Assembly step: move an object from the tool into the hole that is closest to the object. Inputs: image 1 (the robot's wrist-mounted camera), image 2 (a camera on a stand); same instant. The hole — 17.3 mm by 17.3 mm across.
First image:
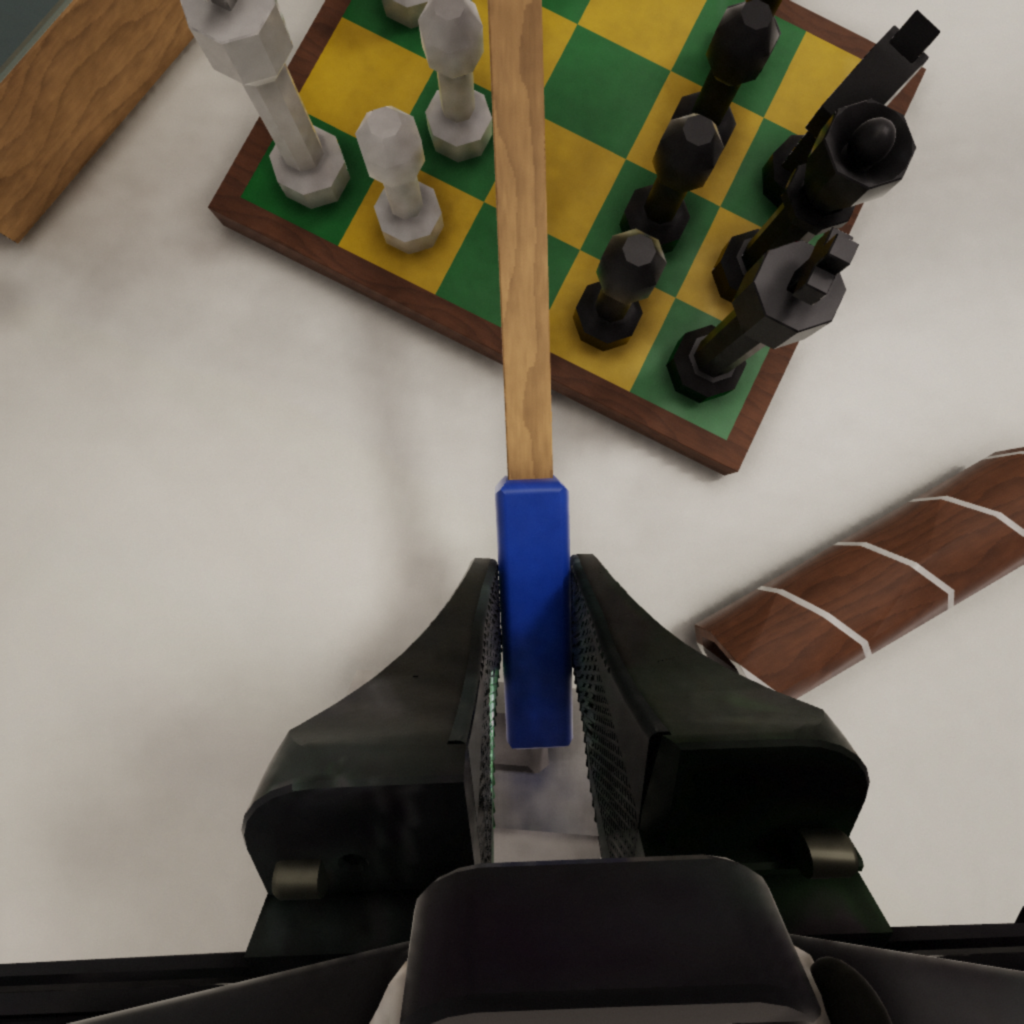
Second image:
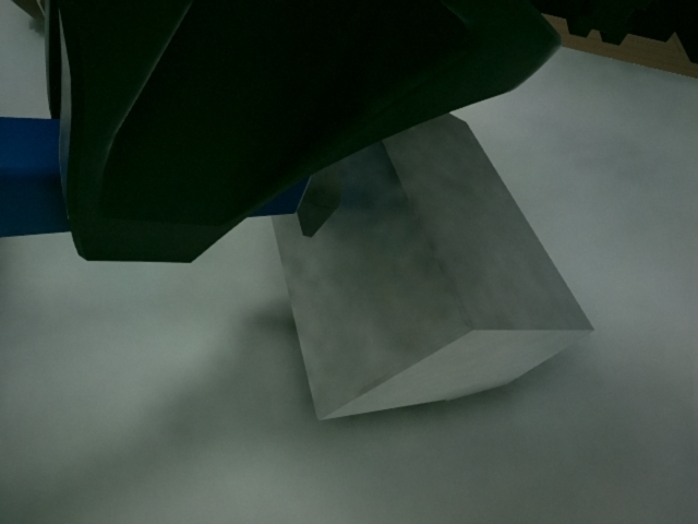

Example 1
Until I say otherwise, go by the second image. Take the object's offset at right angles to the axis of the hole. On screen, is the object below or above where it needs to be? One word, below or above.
above

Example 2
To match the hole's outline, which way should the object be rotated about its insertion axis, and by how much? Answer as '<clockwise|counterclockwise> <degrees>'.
clockwise 2

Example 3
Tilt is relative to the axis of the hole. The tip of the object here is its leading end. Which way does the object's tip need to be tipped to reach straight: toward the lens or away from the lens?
Away from the lens, by 2°.

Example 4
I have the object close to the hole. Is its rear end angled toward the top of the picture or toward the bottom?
Bottom

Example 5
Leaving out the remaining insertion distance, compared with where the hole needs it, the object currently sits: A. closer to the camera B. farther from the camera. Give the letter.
B

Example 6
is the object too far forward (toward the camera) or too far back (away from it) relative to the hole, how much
too far back, 4.5 mm
